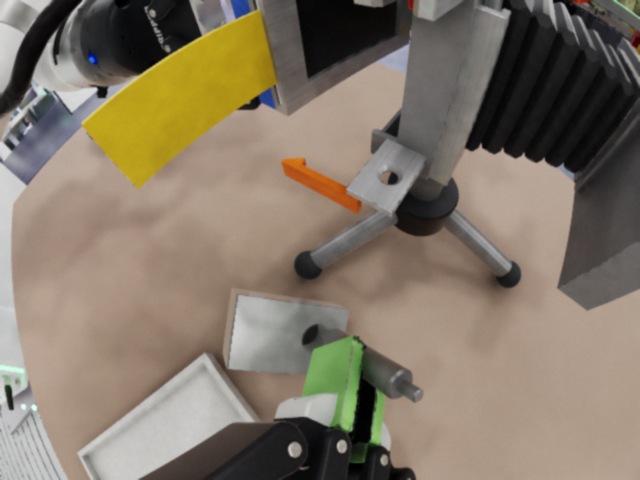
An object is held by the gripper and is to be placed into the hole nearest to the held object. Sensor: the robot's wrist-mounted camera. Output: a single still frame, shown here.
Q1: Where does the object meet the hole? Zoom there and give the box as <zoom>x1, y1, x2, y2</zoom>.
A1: <zoom>250, 290, 360, 400</zoom>
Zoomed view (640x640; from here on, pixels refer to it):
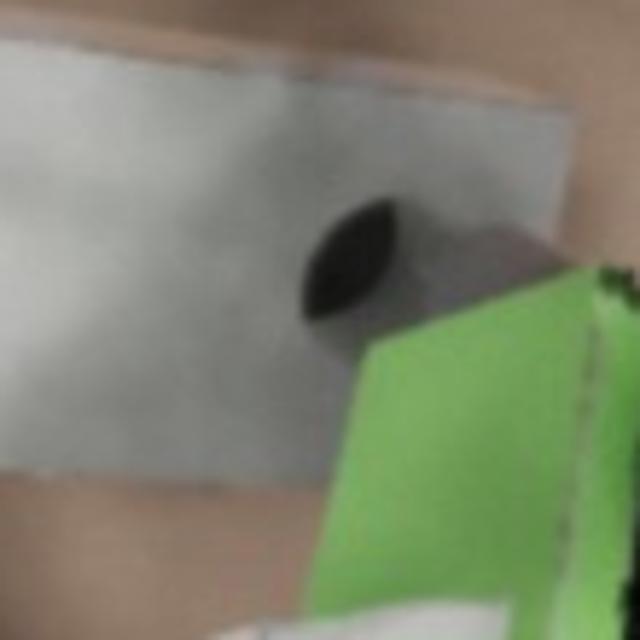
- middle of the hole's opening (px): (395, 291)
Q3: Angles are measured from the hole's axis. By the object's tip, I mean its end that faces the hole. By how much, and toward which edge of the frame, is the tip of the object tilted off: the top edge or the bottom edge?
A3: 4.8° toward the top edge
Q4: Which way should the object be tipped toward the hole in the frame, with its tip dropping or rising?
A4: dropping
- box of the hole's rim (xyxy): [301, 196, 484, 383]
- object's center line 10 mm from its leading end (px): (491, 289)
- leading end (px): (439, 251)
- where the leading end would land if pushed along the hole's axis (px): (416, 238)
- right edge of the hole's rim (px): (484, 280)
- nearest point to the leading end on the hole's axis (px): (416, 306)
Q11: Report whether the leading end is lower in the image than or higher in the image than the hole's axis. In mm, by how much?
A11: 4.8 mm higher
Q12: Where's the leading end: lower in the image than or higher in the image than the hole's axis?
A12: higher
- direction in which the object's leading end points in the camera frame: [-0.42, -0.04, 0.91]
